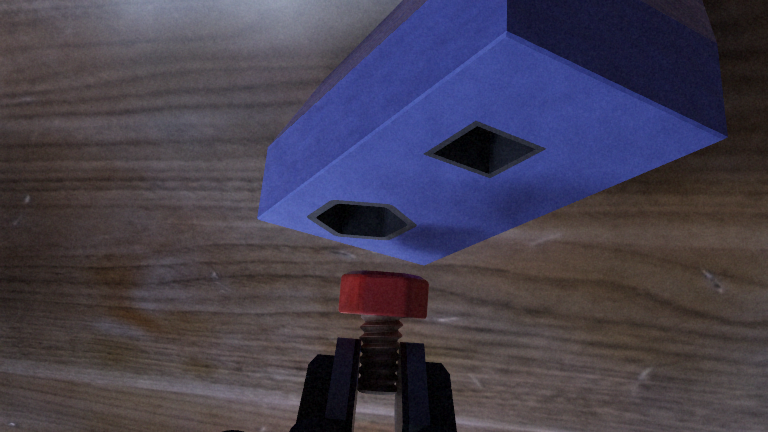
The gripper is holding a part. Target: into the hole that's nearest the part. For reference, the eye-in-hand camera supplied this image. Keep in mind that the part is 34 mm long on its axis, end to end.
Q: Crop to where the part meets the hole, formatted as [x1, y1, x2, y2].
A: [180, 100, 500, 420]
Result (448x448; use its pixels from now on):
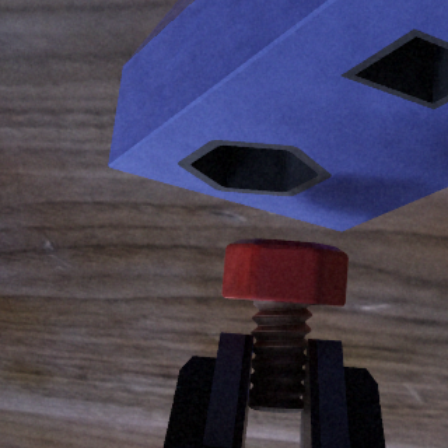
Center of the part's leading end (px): [287, 243]
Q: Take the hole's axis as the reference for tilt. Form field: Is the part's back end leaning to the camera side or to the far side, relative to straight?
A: The back end leans 14° to the far side.
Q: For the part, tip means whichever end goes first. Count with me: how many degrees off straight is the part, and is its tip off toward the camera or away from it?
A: 14 degrees, toward the camera.
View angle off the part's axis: 86°
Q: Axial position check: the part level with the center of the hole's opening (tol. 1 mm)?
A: No
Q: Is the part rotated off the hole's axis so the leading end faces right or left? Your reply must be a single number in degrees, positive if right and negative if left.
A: 0
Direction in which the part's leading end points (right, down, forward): [0.08, -0.99, 0.14]
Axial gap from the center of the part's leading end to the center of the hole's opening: 14.1 mm
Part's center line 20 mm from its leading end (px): [280, 341]
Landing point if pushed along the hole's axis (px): [292, 179]
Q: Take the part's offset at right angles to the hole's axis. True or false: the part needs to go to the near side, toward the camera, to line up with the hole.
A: True
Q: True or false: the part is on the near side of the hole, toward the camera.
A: False
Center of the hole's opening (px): [254, 169]
